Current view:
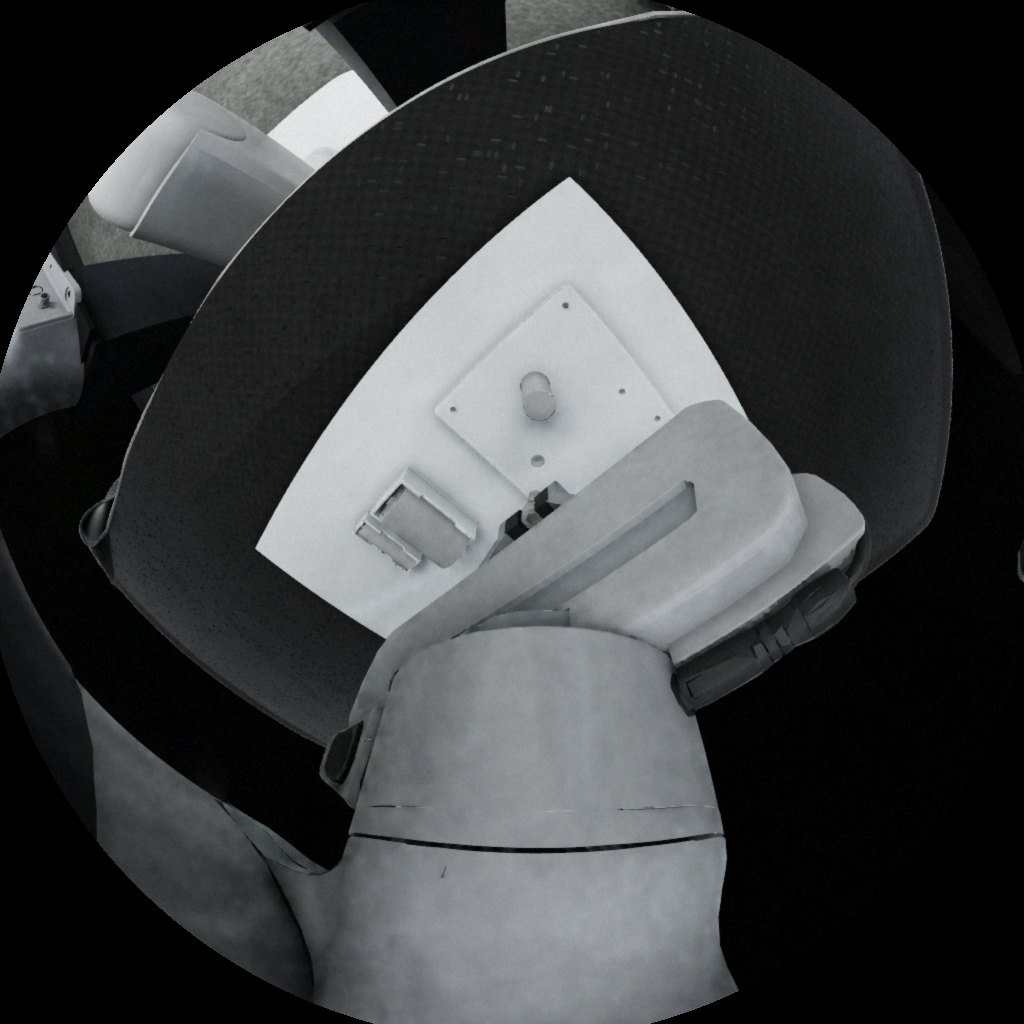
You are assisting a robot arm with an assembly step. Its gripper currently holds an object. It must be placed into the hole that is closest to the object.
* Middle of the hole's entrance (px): (537, 461)
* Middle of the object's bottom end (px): (535, 496)
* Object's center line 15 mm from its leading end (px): (534, 507)
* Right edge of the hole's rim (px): (544, 460)
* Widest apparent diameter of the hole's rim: 14 px
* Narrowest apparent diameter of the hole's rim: 12 px
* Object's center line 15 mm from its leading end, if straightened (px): (536, 510)
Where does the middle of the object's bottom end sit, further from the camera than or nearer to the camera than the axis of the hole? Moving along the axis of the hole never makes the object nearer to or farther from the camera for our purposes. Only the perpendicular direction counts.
Further
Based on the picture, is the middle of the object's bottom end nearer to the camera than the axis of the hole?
No
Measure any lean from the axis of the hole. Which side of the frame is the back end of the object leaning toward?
Left
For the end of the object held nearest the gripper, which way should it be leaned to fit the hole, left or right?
right
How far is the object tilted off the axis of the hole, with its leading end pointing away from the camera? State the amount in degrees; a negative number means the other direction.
6.3
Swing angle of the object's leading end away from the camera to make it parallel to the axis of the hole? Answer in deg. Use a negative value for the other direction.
-6.3
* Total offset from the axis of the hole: 10 mm
